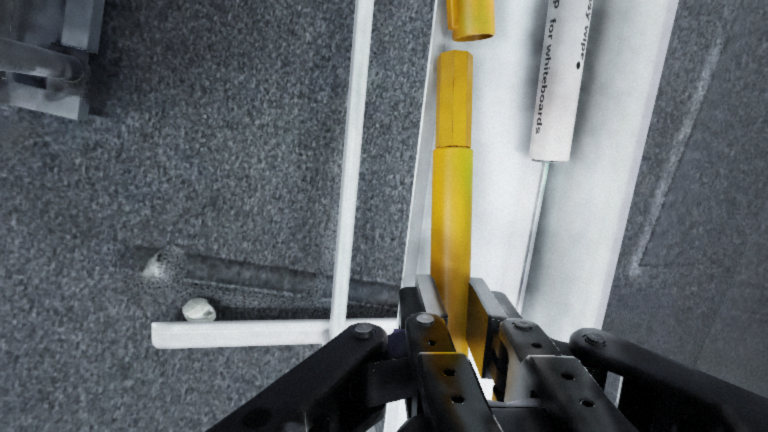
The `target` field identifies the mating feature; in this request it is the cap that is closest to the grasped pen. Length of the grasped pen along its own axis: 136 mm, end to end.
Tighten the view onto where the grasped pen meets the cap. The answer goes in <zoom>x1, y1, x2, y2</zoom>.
<zoom>370, 20, 550, 200</zoom>
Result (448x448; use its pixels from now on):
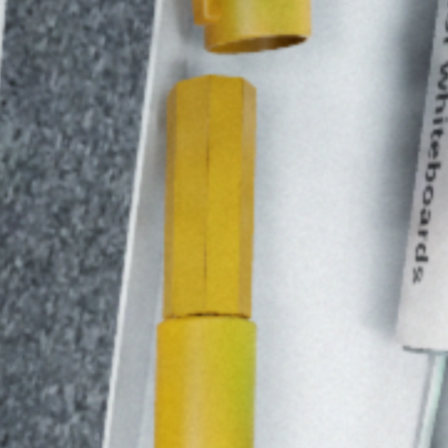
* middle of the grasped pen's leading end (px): (211, 91)
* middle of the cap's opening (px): (257, 44)
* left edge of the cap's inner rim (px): (208, 50)
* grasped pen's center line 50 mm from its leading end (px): (204, 410)
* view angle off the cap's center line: 82°
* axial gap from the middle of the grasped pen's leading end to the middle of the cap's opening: 6.0 mm
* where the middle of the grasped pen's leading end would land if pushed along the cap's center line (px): (210, 50)
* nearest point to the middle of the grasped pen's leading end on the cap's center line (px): (258, 86)
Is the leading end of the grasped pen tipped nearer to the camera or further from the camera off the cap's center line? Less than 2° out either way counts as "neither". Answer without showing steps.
further
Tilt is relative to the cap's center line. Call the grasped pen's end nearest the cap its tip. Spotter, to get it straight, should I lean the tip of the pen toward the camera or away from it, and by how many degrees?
Toward the camera, 15°
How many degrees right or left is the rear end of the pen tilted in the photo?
3° left.
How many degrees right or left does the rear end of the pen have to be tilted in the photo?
3° right.
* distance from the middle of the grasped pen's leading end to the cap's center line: 7.2 mm
